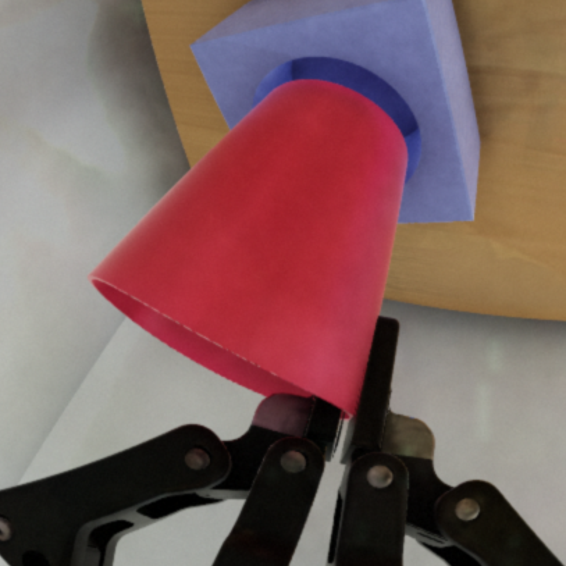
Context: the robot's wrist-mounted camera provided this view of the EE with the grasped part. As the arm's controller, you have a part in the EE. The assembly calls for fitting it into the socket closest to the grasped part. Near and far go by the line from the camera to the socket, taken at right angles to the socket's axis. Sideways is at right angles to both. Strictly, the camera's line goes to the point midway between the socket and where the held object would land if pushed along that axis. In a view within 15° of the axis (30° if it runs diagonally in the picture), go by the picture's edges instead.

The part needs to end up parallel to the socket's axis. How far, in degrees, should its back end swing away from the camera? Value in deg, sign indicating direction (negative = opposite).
-8
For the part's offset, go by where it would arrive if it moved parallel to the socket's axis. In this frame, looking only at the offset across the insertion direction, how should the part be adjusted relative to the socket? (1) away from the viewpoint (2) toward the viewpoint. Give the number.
1
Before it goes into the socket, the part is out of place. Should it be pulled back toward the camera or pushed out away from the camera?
Pushed out
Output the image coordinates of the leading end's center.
(331, 141)
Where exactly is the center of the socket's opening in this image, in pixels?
(332, 137)
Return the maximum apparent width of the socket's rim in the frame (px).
178 px
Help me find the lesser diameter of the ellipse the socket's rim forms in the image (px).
133 px
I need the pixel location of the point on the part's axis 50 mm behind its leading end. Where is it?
(269, 258)
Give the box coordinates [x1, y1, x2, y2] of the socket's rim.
[252, 57, 421, 201]
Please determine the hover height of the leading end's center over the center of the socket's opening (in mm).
6.3 mm
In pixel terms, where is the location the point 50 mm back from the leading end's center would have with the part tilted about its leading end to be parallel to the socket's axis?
(274, 248)
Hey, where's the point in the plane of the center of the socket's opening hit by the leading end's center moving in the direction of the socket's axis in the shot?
(337, 131)
